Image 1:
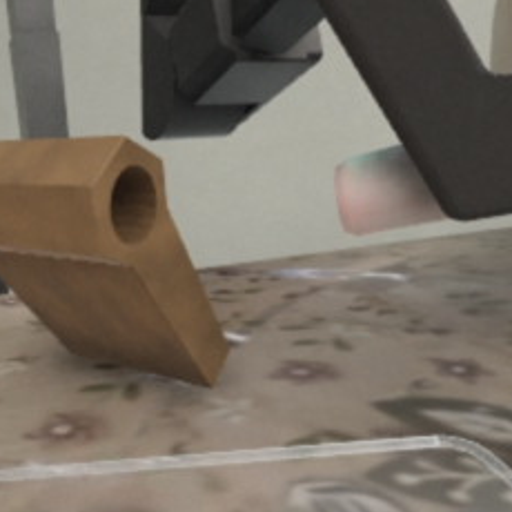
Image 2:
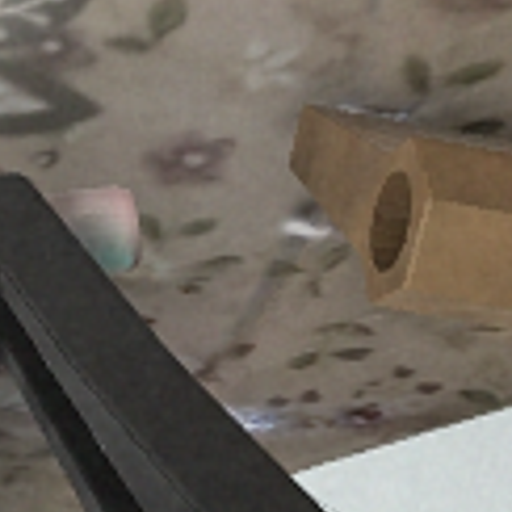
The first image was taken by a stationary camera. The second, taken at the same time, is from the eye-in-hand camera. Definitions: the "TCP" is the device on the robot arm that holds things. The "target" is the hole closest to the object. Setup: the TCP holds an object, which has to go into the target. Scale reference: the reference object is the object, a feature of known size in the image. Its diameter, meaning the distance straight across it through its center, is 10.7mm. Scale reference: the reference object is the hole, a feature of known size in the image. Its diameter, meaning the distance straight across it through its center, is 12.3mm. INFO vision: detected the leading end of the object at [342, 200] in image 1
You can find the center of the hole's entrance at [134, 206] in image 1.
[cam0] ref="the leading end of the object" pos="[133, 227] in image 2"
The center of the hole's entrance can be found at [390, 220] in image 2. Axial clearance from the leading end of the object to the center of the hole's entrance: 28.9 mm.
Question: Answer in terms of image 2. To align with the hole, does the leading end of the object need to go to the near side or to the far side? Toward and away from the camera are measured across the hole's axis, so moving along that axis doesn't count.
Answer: near side
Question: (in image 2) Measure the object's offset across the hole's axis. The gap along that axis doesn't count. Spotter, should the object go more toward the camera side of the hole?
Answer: Yes
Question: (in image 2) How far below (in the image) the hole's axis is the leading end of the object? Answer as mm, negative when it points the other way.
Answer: 6
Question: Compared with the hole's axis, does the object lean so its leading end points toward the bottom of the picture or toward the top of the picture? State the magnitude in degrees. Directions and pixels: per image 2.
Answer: up, 17.4°
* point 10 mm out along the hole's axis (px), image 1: [189, 208]
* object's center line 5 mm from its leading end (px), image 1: [381, 191]
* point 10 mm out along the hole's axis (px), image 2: [308, 205]
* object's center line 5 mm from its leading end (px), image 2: [92, 232]
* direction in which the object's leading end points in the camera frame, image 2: [0.99, -0.12, 0.08]
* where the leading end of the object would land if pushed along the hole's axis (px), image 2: [361, 269]
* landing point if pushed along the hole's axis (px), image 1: [168, 195]
